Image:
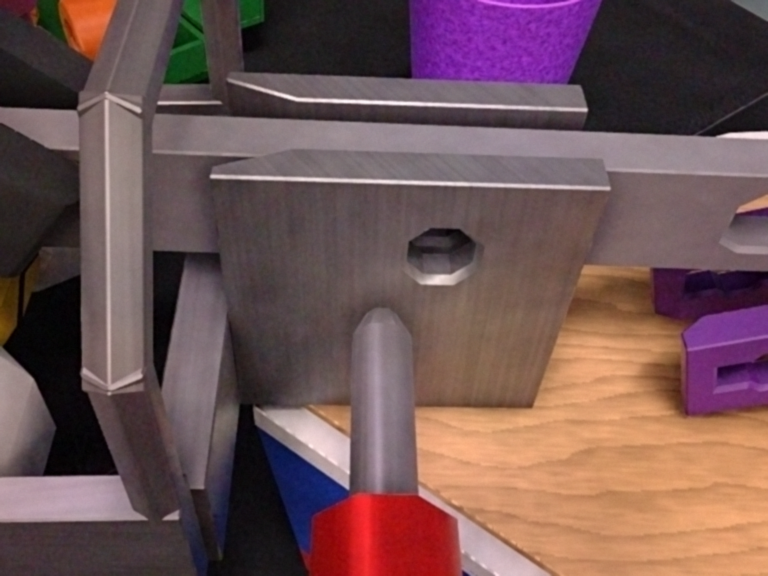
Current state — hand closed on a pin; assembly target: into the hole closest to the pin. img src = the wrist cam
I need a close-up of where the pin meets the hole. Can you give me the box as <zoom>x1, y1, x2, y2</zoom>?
<zoom>280, 150, 590, 460</zoom>
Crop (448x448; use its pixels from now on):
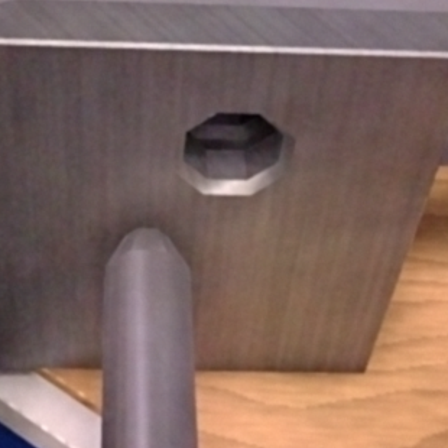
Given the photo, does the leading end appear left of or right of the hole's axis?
Left
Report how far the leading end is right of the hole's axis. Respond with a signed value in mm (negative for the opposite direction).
-8.8
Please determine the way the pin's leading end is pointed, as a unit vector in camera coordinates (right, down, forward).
[-0.01, -0.70, 0.71]
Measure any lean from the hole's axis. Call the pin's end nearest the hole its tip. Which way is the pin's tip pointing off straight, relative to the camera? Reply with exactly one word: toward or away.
away
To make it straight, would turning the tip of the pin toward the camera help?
Yes
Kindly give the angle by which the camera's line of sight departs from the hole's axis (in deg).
48
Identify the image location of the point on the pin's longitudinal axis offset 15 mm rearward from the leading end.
[147, 362]
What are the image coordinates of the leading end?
[146, 241]
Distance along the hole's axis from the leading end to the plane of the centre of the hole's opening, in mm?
3.0 mm
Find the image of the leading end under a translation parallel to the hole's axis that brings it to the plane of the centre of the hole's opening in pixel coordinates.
[145, 217]
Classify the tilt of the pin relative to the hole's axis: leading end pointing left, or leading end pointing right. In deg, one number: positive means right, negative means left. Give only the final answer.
0
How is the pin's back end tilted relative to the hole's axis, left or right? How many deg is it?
0°
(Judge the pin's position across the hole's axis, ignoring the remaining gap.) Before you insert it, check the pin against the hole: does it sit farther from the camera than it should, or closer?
Farther
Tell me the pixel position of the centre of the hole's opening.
[234, 154]
